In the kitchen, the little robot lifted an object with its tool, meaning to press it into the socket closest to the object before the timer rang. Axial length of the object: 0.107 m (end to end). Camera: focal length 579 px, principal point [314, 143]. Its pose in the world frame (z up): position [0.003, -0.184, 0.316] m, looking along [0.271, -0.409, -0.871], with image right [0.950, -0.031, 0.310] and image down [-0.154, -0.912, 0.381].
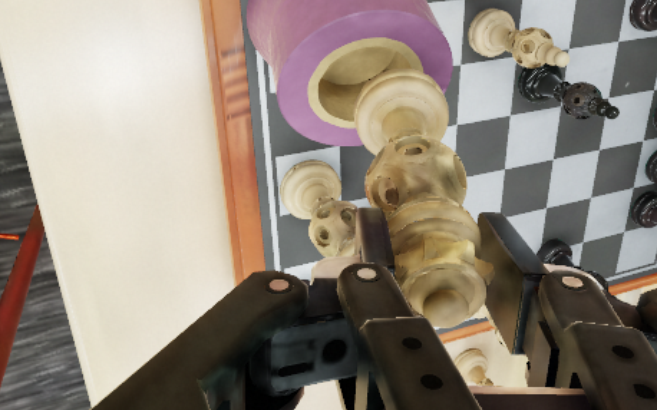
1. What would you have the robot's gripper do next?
Tilt the object's back end 2.4 degrees right and 20.5 degrees away from the camera, pivoting on its leading end. Move the object 9 mm left. Then slide it straight in.
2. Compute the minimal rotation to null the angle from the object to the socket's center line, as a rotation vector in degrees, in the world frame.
[17, 9, 7]
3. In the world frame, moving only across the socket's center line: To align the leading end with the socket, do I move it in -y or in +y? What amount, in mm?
-y, 4 mm
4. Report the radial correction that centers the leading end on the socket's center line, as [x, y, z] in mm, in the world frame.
[-8.2, -3.7, -2.9]
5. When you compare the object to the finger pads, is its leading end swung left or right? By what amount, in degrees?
left, 1.2 degrees
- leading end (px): [399, 111]
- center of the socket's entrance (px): [366, 86]
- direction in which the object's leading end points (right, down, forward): [0.00, -0.49, 0.87]
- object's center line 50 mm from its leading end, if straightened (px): [438, 214]
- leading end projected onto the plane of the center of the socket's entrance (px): [387, 77]
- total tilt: 20.6 degrees
